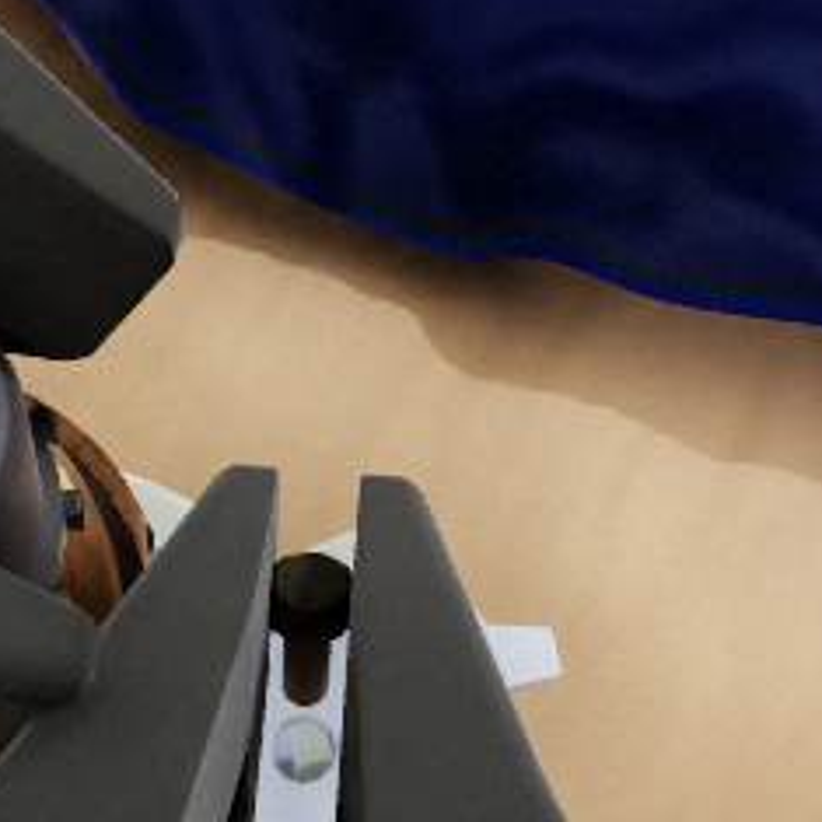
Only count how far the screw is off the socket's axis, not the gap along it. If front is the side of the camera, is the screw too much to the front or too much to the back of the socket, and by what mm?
Too much to the front, 1.9 mm.
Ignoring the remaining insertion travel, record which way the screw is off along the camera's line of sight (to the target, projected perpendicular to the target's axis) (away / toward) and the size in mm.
Toward, 1.9 mm
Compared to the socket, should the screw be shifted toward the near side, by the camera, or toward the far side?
Toward the far side, 1.9 mm.
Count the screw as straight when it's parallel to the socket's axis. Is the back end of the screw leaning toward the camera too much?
No
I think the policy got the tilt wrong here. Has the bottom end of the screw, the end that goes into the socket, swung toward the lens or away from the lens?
toward
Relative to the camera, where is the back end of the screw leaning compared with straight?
Away from the camera
